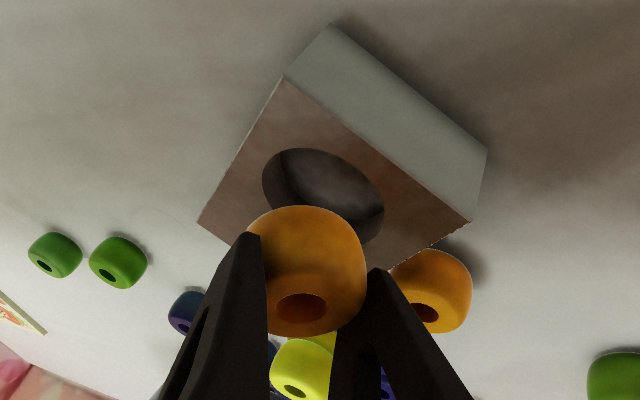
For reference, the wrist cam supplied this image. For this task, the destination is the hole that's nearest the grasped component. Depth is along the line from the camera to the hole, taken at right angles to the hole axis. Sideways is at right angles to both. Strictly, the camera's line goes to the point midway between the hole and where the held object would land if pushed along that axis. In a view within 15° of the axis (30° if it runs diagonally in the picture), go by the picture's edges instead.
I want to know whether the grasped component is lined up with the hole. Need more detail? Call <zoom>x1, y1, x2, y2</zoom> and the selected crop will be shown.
<zoom>210, 70, 500, 360</zoom>
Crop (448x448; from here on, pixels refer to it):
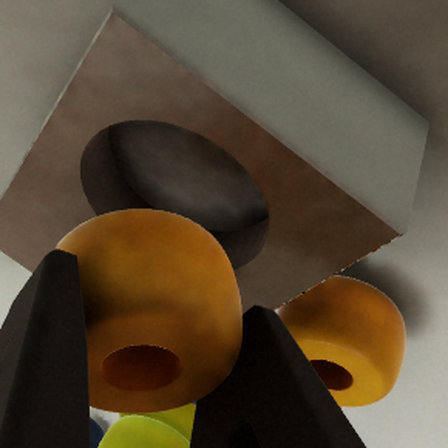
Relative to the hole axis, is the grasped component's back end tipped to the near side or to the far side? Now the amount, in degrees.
near side, 12 degrees
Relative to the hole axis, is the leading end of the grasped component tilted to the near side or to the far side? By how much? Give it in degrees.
far side, 12 degrees
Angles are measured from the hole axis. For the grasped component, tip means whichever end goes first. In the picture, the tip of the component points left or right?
left
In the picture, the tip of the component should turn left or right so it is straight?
right
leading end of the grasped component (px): (137, 264)
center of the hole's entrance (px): (170, 203)
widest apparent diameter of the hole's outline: 204 px
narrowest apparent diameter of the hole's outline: 133 px
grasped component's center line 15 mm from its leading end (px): (140, 347)
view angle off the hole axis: 50 degrees
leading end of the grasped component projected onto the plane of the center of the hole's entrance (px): (172, 202)
